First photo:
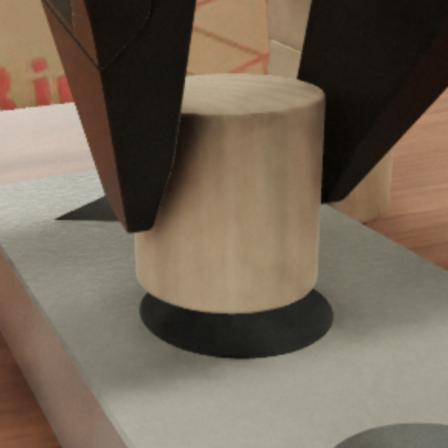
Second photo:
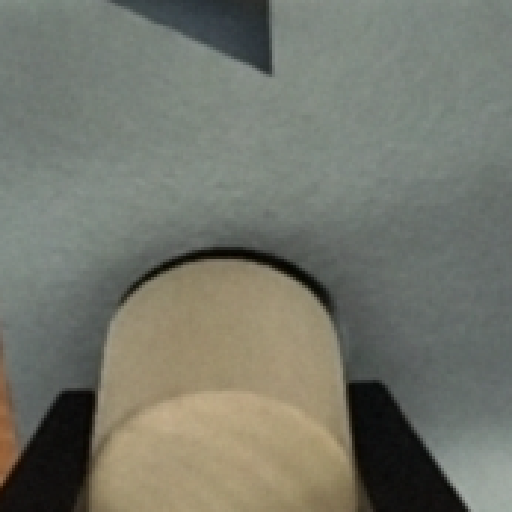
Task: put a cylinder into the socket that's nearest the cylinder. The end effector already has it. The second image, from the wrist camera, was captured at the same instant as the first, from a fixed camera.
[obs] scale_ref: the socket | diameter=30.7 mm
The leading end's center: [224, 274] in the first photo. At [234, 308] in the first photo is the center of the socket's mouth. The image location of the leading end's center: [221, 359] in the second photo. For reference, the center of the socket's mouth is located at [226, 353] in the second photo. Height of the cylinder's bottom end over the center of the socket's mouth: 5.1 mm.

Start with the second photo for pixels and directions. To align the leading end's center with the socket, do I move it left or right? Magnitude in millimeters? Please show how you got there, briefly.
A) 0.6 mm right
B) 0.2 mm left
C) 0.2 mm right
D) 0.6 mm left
Leading end at [221, 359], socket at [226, 353]
Gap along the axis ≈ 5.1 mm
Pushed straight in, it lands at [222, 336]
Its miss has a component of 4.8 px left
Scale that way ≈ 7.94 px/mm
Offset = 4.8 / 7.94 = 0.6 mm
Answer: A

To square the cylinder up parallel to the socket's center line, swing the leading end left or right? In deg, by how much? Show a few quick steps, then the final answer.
Leading end at [221, 359]
20 mm back along its center line: [222, 454]
If it were straight, that would be at [219, 456]
The difference has a component of 2.4 px right
At about 9.0 px/mm, that's 2.4 / 9.0 = 0.3 mm
Its back end leans asin(0.3 / 20) = 1° that way, so its leading end points left
Answer: right, 1°

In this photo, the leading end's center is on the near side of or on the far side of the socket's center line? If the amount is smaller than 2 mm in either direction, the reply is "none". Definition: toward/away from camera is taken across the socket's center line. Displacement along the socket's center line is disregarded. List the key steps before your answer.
The second photo: leading end at [221, 359], socket at [226, 353]
The first photo: leading end at [224, 274], socket at [234, 308]
Let g be the gap along the axis, d the offset away from the second photo's camera, and s the offset to the right in the second photo
s ≈ -0.6 mm
In the second photo it looks 0.7 mm out along the axis: 0.54 g + 0.84 d = 0.7
In the first photo it looks 5.5 mm out along the axis: 0.88 g - 0.43 d + 0.19 s = 5.5
Solving: g = 5.2 mm, d = -2.5 mm
Answer: near side

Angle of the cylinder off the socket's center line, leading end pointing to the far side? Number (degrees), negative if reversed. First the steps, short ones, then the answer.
Leading end at [221, 359]
20 mm back along its center line: [222, 454]
If it were straight, that would be at [219, 456]
The difference has a component of 1.7 px to the near side
At about 7.19 px/mm, that's 1.7 / 7.19 = 0.2 mm
Its back end leans asin(0.2 / 20) = 1° that way, so its leading end points to the far side
Answer: 1

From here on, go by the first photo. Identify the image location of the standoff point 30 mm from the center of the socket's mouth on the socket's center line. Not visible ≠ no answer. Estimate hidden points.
[236, 129]

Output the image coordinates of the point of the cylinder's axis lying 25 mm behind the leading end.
[227, 124]

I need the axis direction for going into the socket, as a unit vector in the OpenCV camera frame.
[0.05, 0.93, 0.35]

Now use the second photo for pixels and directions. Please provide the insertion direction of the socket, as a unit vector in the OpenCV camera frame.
[0.04, -0.54, 0.84]

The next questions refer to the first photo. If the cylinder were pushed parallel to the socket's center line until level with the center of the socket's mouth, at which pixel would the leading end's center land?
[224, 302]

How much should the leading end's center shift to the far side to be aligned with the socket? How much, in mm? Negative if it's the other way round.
-2.1
